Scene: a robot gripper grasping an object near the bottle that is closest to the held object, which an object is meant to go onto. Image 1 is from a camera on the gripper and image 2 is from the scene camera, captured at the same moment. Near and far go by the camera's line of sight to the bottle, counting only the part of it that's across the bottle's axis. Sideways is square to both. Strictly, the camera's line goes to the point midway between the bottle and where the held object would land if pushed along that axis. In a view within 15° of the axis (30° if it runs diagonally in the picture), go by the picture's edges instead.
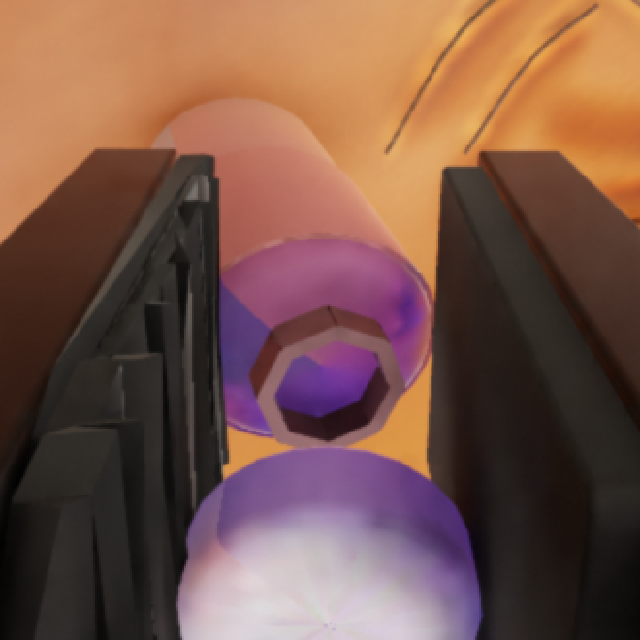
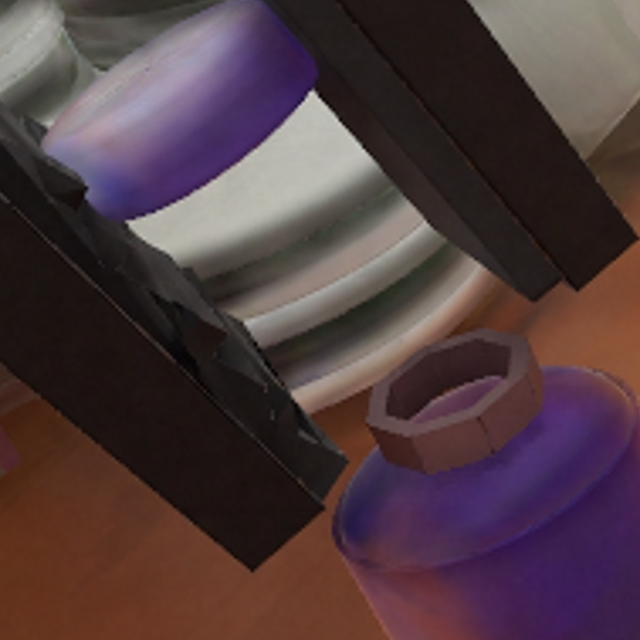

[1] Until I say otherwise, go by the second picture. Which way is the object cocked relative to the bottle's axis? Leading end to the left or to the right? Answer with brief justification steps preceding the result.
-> Leading end at (217, 143)
10 mm back along its center line: (117, 36)
If it were straight, that would be at (153, 20)
The difference has a component of 39.1 px to the left
At about 15.86 px/mm, that's 39.1 / 15.86 = 2.5 mm
Its rear end leans asin(2.5 / 10) = 14° that way, so its leading end points to the right
Answer: right
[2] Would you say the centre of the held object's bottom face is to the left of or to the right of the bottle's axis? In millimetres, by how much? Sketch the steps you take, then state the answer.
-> Leading end at (217, 143), bottle at (449, 379)
Gap along the axis ≈ 23.8 mm
Pushed straight on, it lands at (351, 397)
Its miss has a component of 95.2 px to the left
Scale that way ≈ 13.46 px/mm
Offset = 95.2 / 13.46 = 7.1 mm
Answer: left, 7.1 mm
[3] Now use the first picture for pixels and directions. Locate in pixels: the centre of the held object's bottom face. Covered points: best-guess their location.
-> (328, 545)
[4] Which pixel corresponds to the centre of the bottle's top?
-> (332, 392)
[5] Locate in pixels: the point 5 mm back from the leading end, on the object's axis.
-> (329, 599)
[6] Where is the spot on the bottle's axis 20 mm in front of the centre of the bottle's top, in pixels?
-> (402, 548)
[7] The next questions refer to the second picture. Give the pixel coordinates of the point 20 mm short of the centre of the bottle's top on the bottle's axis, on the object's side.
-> (346, 166)
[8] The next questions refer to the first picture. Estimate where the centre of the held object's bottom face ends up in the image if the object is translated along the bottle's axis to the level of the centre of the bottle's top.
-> (259, 352)
